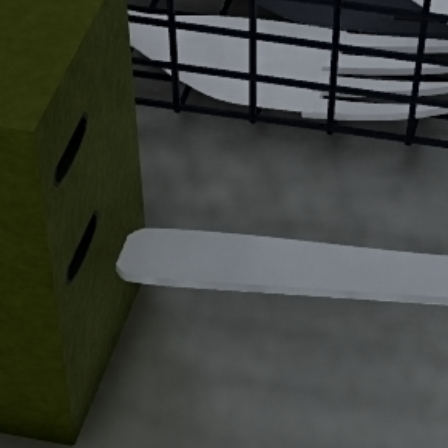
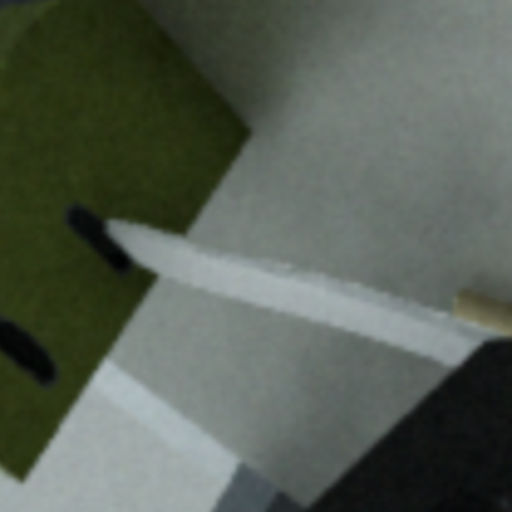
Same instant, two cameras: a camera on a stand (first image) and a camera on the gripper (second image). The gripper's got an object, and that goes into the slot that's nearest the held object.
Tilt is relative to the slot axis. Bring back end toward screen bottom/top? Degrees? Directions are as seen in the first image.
Toward screen bottom, 4.5°

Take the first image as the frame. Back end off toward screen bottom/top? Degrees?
Toward screen top, 4.5°

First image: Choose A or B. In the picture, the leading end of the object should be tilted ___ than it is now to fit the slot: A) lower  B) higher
B

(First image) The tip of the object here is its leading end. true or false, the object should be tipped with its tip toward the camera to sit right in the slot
true

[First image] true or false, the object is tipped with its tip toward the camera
false
